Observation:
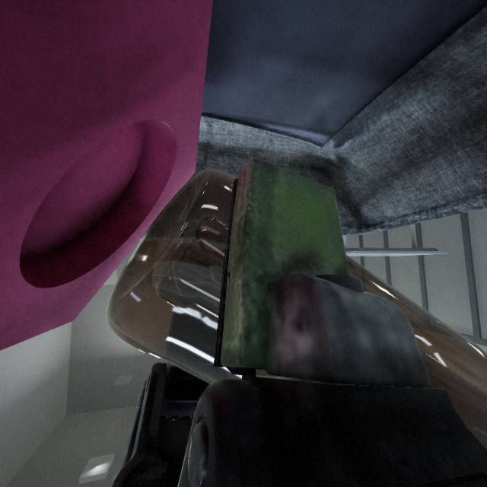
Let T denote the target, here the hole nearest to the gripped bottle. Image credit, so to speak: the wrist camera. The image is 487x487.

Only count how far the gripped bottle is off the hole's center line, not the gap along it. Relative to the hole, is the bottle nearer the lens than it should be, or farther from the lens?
Nearer
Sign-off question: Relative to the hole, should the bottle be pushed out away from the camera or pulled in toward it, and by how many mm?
Out away from the camera, 3 mm
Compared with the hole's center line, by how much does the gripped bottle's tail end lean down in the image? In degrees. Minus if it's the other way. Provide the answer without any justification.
-2.8
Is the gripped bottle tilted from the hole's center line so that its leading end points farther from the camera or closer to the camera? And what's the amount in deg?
closer, 0.9 degrees
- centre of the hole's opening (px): (119, 207)
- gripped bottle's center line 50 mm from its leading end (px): (299, 322)
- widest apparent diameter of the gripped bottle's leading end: 181 px
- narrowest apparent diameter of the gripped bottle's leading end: 31 px
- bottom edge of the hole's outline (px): (53, 287)
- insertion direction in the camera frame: [-0.81, -0.58, -0.13]
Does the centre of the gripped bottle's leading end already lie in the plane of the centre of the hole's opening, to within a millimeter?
no
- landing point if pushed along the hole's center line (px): (114, 206)
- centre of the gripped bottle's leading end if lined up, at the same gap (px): (163, 237)
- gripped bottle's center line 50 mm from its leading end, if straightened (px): (296, 330)
